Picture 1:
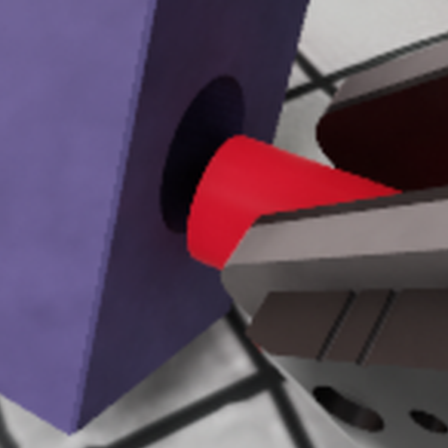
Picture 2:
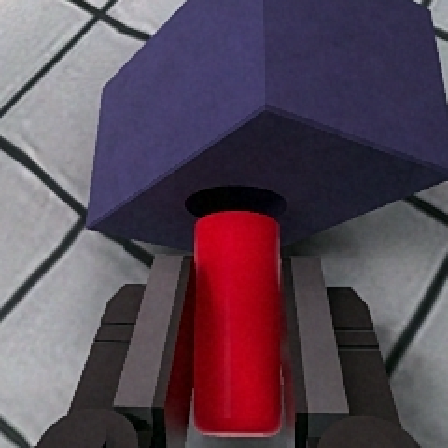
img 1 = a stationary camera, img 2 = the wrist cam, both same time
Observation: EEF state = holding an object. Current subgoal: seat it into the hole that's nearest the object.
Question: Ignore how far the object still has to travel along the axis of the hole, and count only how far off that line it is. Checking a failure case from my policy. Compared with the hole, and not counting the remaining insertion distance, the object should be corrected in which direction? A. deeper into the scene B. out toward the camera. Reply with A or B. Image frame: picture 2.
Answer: B
